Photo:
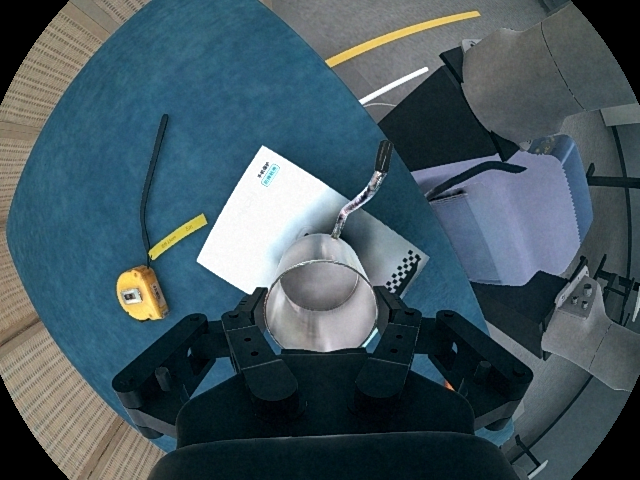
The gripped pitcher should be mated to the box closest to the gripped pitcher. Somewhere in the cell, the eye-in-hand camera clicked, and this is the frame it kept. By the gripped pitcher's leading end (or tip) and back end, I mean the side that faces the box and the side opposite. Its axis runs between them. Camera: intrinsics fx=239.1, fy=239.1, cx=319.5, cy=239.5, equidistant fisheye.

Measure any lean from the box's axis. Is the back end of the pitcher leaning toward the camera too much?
Yes

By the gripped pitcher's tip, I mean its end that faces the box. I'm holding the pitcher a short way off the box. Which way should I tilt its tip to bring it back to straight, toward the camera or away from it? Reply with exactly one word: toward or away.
toward

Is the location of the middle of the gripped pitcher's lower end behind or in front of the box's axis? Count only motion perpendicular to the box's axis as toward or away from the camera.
Behind

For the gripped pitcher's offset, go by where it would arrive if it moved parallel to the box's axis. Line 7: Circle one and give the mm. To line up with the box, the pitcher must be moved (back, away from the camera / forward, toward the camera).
Forward, toward the camera, 11 mm

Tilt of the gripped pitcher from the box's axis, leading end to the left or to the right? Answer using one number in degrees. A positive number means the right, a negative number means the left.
3

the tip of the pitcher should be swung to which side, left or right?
left
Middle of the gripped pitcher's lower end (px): [319, 274]
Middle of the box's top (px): [316, 261]
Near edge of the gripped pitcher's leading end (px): [309, 234]
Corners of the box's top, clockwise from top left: [262, 143], [430, 257], [361, 353], [195, 261]
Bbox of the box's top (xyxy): [195, 143, 430, 353]
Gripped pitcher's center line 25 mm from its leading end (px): [319, 283]
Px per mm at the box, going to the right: 1.2
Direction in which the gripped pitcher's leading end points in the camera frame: [-0.01, -0.15, 0.99]
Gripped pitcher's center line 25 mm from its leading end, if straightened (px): [322, 283]
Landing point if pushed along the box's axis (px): [319, 272]
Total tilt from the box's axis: 4°
